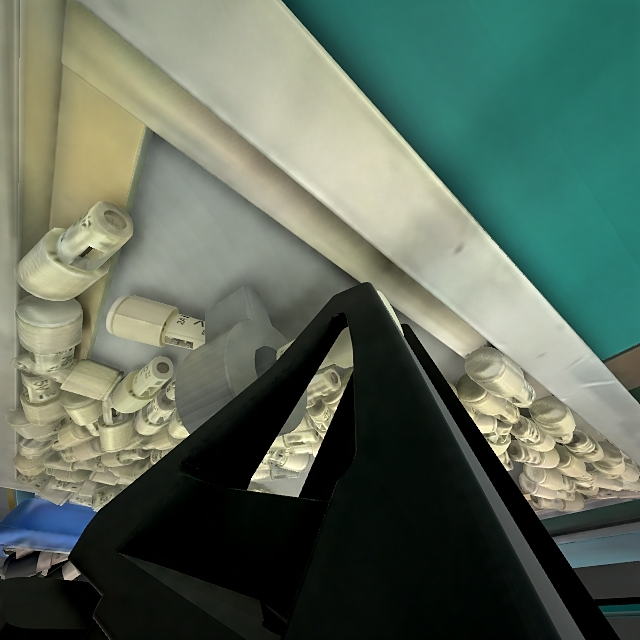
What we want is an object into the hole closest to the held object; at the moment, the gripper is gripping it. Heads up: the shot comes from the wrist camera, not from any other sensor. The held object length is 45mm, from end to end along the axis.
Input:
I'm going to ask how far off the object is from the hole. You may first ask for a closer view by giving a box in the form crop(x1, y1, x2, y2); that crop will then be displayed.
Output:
crop(230, 250, 440, 460)
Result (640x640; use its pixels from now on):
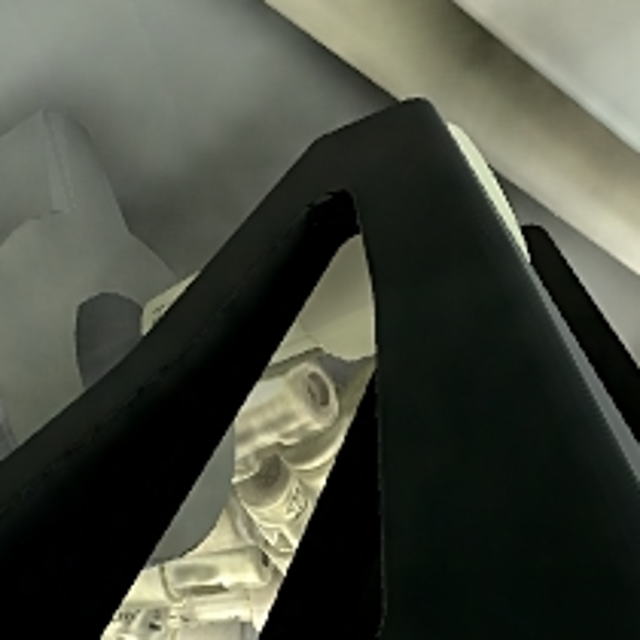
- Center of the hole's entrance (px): (132, 370)
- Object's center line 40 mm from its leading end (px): (451, 217)
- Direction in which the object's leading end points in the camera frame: [-0.80, 0.44, 0.41]
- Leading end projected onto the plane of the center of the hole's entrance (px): (134, 370)
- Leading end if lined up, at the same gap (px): (170, 351)

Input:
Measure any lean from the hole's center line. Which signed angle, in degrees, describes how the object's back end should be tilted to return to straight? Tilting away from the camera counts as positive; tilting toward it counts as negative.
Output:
+3°

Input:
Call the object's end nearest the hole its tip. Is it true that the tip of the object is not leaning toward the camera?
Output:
Yes
